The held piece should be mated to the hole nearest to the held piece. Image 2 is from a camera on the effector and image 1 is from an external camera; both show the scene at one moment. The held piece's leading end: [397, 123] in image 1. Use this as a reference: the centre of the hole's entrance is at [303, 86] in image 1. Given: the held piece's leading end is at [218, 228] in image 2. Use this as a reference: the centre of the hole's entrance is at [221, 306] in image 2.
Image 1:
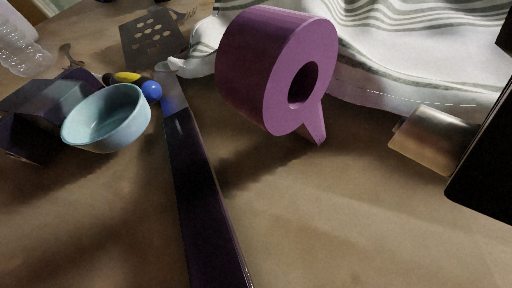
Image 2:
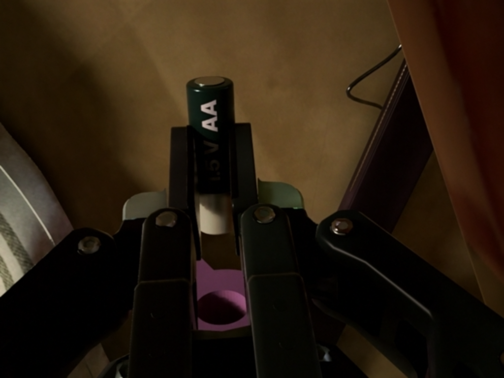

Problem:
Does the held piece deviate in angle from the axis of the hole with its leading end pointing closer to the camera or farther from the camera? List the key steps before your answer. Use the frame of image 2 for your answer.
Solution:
Leading end at [218, 228]
50 mm back along its center line: [209, 81]
If it were straight, that would be at [209, 83]
The difference has a component of 1.5 px farther from the camera
At about 1.07 px/mm, that's 1.5 / 1.07 = 1.4 mm
Its tail end leans asin(1.4 / 50) = 2° that way, so its leading end points closer to the camera
=> closer

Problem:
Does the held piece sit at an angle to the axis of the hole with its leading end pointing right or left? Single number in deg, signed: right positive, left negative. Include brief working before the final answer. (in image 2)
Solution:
Leading end at [218, 228]
50 mm back along its center line: [209, 81]
If it were straight, that would be at [209, 83]
The difference has a component of 0.0 px left
At about 3.4 px/mm, that's 0.0 / 3.4 = 0.0 mm
Its tail end leans asin(0.0 / 50) = 0° that way
=> 0

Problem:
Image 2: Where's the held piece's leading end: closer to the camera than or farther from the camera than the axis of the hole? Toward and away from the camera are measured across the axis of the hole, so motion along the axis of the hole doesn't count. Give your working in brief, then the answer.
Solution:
Image 2: leading end at [218, 228], hole at [221, 306]
Image 1: leading end at [397, 123], hole at [303, 86]
Let g be the gap along the axis, d the offset away from image 2's camera, and s the offset to the right in image 2
s ≈ 0.3 mm
In image 2 it looks 25.8 mm out along the axis: 0.78 g + 0.63 d = 25.8
In image 1 it looks -1.4 mm across the axis (down is positive): 0.75 d + 0.66 s = -1.4
Solving: g = 34.8 mm, d = -2.1 mm
=> closer
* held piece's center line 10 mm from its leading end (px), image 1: [436, 141]
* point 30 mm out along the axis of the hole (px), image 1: [378, 120]
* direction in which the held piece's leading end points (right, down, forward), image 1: [-0.68, -0.54, 0.50]
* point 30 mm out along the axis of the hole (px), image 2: [217, 237]
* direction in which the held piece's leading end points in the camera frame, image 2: [0.02, 0.89, 0.45]
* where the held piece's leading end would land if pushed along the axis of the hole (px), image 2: [222, 310]
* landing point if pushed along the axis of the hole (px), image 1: [303, 82]
